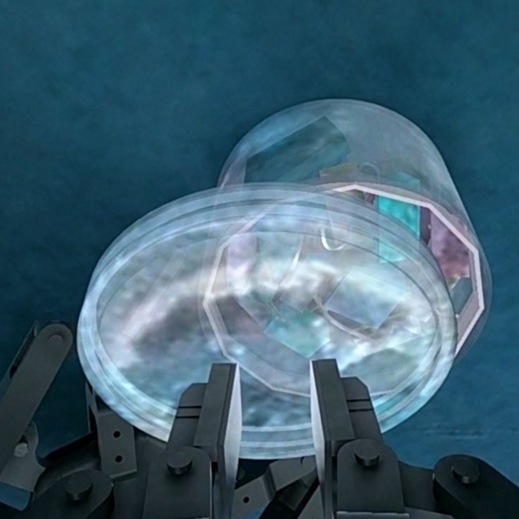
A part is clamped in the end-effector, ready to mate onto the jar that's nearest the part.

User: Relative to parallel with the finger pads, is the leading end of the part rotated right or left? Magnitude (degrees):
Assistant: 0°

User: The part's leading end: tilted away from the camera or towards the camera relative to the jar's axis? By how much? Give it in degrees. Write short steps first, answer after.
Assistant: If it were straight, the part would be seen about 43° from end-on
It's seen about 50° from end-on
Its rear end leans 50 - 43 = 7° away from the camera, so its leading end points towards the camera
=> Towards, 7°

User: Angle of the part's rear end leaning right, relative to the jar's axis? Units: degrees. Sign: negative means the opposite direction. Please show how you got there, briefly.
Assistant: Leading end at x=269, y=324
10 mm back along its center line: x=269, y=353
If it were straight, that would be at x=268, y=350
The difference has a component of 0.7 px right
At about 3.67 px/mm, that's 0.7 / 3.67 = 0.2 mm
Its rear end leans asin(0.2 / 10) = 1° that way, so its leading end points left
=> 1

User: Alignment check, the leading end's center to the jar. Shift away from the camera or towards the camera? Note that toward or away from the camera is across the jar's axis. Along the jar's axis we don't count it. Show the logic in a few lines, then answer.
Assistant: Leading end at x=269, y=324, jar at x=344, y=306
Gap along the axis ≈ 25.9 mm
Pushed straight on, it lands at x=271, y=268
Its miss has a component of 40.9 px towards the camera
Scale that way ≈ 2.38 px/mm
Offset = 40.9 / 2.38 = 17.2 mm
=> Away
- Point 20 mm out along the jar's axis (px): x=349, y=349
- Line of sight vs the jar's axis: 42°
